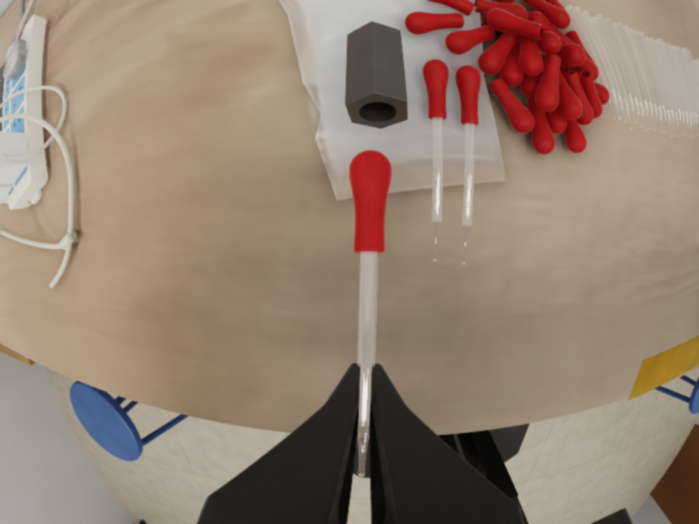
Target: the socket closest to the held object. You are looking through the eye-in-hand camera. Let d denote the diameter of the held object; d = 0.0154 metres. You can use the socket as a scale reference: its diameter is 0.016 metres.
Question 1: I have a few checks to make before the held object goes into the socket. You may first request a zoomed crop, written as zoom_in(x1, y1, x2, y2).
zoom_in(170, 0, 500, 330)
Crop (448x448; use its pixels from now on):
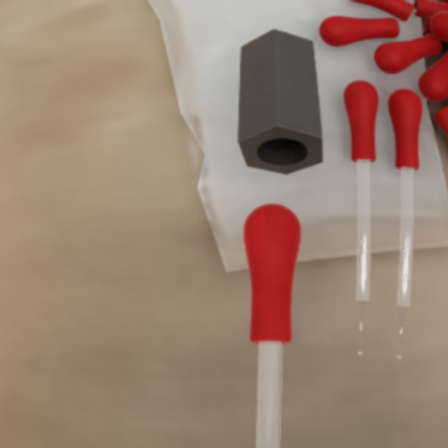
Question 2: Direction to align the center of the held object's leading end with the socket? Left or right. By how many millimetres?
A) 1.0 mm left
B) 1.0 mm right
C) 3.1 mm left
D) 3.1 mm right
D
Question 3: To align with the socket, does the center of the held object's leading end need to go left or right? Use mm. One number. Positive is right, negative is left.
3.1
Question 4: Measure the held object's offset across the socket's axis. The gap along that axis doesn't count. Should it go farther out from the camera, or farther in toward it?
Farther out from the camera, 9.5 mm.
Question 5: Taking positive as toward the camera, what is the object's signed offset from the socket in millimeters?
+9.5 mm
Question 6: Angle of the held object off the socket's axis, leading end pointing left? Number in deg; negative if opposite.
-1
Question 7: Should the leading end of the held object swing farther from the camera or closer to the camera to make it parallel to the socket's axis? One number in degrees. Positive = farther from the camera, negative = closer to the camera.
0
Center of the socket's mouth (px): x=282, y=152
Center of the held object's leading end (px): x=272, y=206
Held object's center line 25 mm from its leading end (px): x=271, y=294
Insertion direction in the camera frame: [0.02, -1.00, 0.09]
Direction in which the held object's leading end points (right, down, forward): [0.03, -1.00, 0.09]
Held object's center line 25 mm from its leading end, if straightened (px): x=272, y=294
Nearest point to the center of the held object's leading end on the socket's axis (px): x=283, y=220
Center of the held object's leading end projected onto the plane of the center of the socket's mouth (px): x=271, y=135
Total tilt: 1 degree
